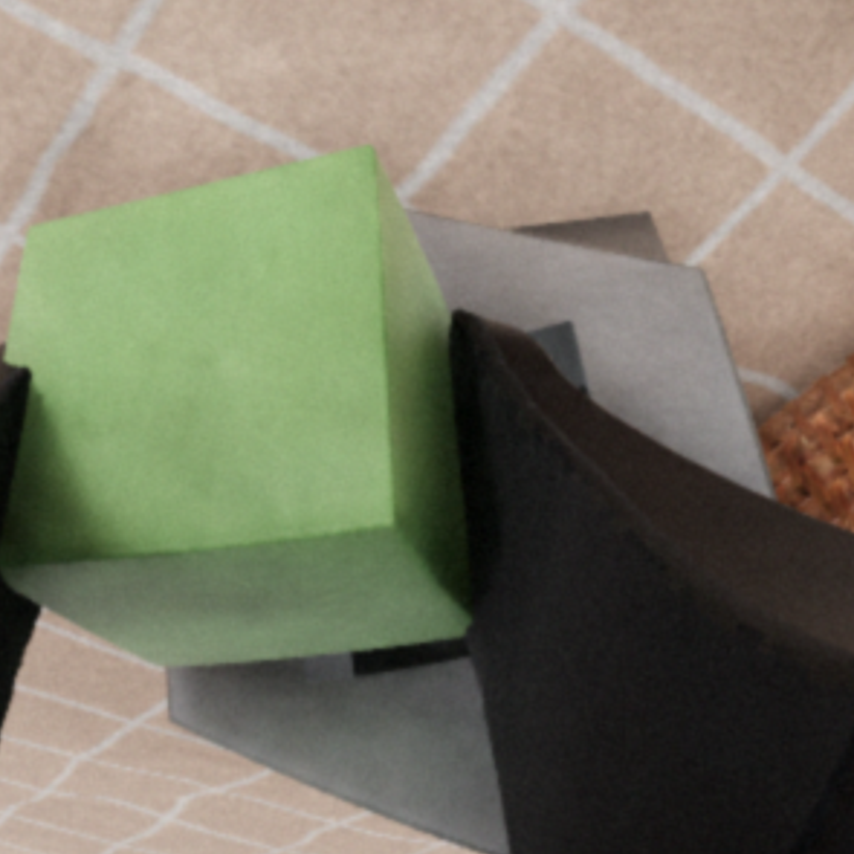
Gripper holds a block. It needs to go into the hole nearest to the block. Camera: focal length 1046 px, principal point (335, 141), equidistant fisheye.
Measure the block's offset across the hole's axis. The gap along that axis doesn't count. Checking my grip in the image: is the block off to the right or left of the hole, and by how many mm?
Left, 12 mm

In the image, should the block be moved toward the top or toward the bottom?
Top

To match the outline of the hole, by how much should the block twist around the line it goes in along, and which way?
Anticlockwise, 3°.

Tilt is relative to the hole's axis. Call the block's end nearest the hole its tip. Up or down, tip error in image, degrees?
Down 4°
